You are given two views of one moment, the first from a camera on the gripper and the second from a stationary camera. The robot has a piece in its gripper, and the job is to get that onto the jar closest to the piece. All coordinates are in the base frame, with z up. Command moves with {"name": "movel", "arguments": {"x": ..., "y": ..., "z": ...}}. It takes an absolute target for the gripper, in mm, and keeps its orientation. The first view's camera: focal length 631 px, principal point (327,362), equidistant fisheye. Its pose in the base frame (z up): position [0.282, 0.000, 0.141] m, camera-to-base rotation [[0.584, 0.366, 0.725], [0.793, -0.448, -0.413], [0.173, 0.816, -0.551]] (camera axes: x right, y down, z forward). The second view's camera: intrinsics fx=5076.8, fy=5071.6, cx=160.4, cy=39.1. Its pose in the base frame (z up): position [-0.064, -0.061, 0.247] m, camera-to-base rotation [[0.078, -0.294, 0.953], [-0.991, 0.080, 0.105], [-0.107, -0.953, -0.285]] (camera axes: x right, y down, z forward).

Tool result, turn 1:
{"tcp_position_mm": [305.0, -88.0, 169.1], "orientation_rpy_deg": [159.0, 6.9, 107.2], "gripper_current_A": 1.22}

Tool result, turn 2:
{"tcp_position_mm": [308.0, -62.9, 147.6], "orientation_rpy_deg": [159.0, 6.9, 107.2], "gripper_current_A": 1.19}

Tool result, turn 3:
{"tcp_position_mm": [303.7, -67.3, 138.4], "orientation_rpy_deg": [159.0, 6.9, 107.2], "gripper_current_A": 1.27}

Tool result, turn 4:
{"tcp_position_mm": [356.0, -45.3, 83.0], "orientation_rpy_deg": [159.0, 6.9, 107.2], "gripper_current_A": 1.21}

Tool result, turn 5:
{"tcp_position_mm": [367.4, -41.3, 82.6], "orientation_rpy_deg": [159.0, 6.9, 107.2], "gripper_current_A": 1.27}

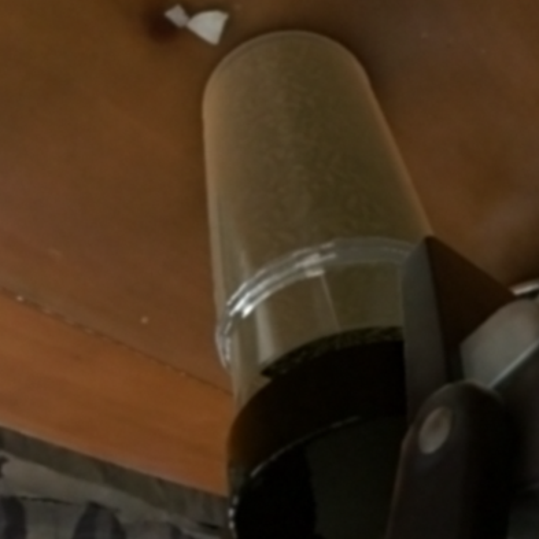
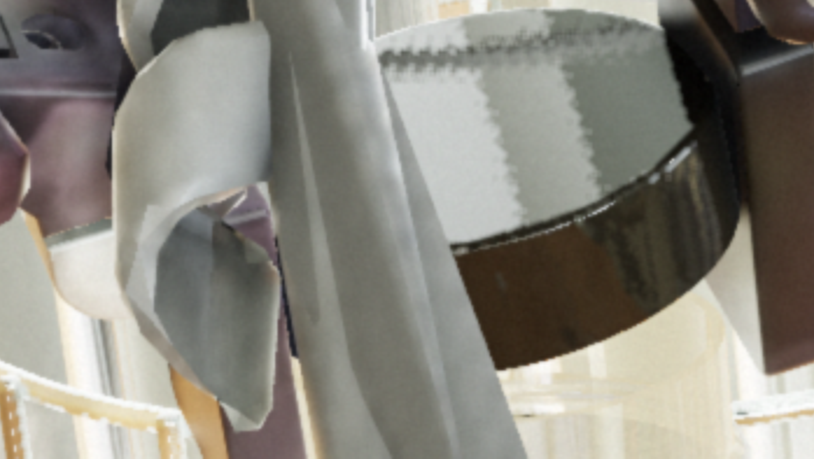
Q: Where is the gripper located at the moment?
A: [367.4, -41.3, 82.6]

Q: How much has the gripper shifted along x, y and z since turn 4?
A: [11.4, 4.0, -0.4]

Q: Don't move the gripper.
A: {"name": "movel", "arguments": {"x": 367.4, "y": -41.3, "z": 82.6}}
